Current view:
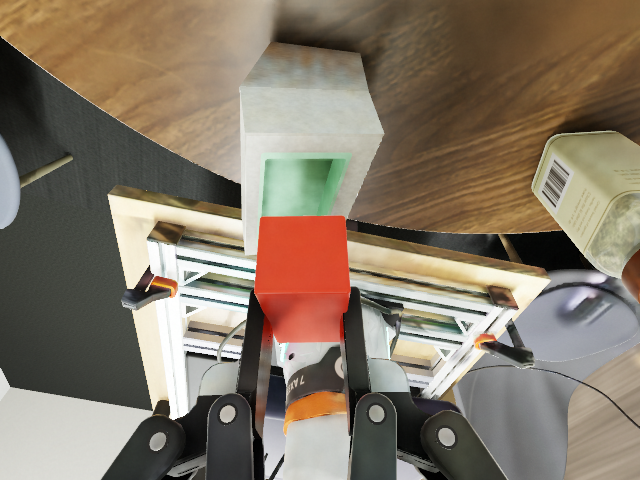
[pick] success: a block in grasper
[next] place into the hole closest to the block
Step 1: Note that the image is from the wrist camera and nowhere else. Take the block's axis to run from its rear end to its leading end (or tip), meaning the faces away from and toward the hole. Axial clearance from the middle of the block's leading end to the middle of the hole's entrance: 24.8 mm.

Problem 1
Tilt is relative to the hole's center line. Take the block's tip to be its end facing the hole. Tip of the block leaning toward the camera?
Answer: No
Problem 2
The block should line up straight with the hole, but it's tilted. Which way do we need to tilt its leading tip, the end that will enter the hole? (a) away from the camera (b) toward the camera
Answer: b
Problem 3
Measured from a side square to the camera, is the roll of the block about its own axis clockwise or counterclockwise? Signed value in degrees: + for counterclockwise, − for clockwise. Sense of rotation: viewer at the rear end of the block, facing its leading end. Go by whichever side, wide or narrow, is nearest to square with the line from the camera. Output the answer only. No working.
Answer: 3
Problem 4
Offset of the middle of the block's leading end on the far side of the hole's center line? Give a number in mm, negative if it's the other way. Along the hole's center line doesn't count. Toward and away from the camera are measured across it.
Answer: -0.1
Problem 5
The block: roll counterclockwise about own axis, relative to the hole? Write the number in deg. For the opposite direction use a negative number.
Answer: 11
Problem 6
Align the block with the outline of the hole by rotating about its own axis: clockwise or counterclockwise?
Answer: Clockwise
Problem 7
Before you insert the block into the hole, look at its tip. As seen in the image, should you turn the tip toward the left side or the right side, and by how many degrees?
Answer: The left side, 10 degrees
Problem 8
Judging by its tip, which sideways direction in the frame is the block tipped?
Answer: Right
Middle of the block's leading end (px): (306, 255)
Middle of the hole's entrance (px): (297, 206)
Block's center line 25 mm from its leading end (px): (305, 314)
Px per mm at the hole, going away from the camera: 1.3
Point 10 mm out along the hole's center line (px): (300, 225)
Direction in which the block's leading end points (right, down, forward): [-0.01, -0.86, 0.51]
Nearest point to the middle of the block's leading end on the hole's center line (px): (306, 255)
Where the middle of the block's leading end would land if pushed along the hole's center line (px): (297, 206)
